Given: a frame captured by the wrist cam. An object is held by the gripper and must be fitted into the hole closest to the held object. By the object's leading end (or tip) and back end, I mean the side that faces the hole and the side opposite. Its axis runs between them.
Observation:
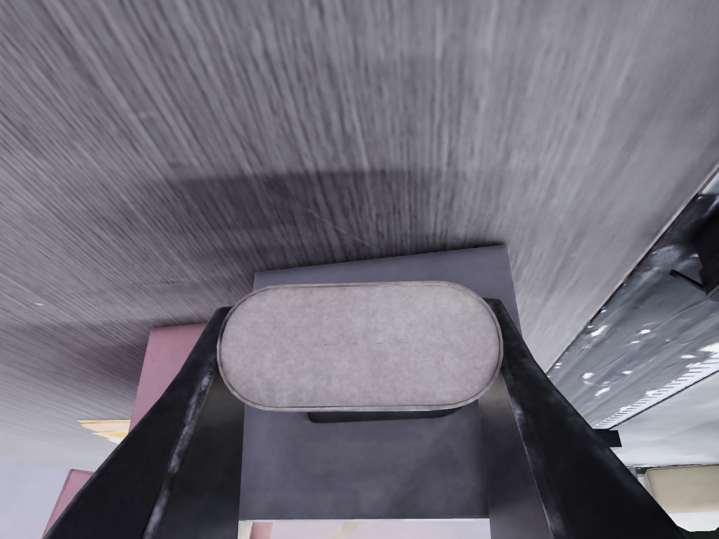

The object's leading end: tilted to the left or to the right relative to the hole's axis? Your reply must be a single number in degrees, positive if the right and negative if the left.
-9
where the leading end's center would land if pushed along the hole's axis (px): (378, 381)
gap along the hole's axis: 24 mm
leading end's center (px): (364, 361)
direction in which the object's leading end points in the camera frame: [0.05, 0.29, 0.96]
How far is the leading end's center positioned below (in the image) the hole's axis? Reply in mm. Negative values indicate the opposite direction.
+3
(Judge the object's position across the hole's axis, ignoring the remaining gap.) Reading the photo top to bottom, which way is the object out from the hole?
Toward the bottom
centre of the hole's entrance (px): (376, 374)
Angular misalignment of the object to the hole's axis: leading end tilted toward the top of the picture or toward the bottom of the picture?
up
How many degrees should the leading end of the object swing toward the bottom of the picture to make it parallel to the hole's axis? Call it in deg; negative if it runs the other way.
+12
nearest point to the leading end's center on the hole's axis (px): (363, 354)
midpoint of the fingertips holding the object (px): (362, 335)
